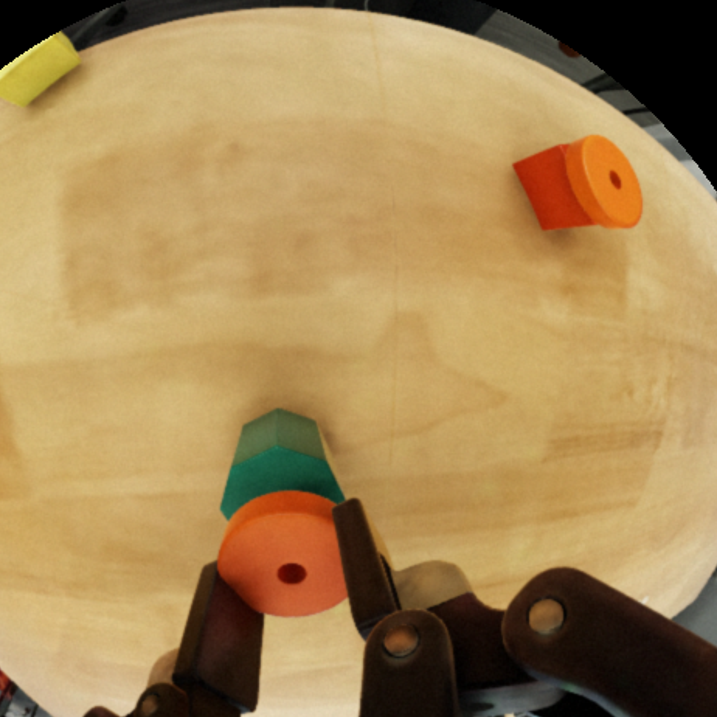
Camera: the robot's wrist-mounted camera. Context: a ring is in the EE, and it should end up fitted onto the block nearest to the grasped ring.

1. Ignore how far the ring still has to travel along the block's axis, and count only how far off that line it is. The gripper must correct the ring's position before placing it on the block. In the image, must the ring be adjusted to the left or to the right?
To the left

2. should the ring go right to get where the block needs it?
no

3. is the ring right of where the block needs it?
yes

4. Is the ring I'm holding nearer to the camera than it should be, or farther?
It's farther than it should be.

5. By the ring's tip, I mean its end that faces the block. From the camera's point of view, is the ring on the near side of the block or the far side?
The far side.

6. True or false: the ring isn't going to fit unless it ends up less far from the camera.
True
